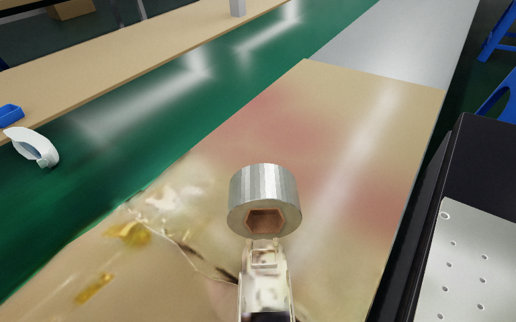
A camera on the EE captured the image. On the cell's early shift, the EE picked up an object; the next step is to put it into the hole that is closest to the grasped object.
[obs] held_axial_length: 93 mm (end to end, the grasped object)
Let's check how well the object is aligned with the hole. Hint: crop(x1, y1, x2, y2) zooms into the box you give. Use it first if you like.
crop(150, 72, 400, 322)
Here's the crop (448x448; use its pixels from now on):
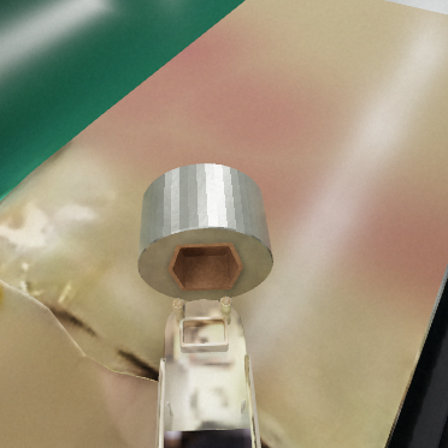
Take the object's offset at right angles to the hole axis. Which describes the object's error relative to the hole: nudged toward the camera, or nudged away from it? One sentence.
It's nudged toward the camera.
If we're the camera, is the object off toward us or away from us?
toward us
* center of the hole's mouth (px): [205, 268]
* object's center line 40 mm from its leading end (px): [207, 419]
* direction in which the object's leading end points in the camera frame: [-0.02, -0.72, 0.69]
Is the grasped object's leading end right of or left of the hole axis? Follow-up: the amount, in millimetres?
left, 2 mm
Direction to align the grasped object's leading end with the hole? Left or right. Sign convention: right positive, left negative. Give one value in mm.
2
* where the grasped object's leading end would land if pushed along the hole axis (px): [200, 239]
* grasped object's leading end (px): [202, 300]
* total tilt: 2 deg
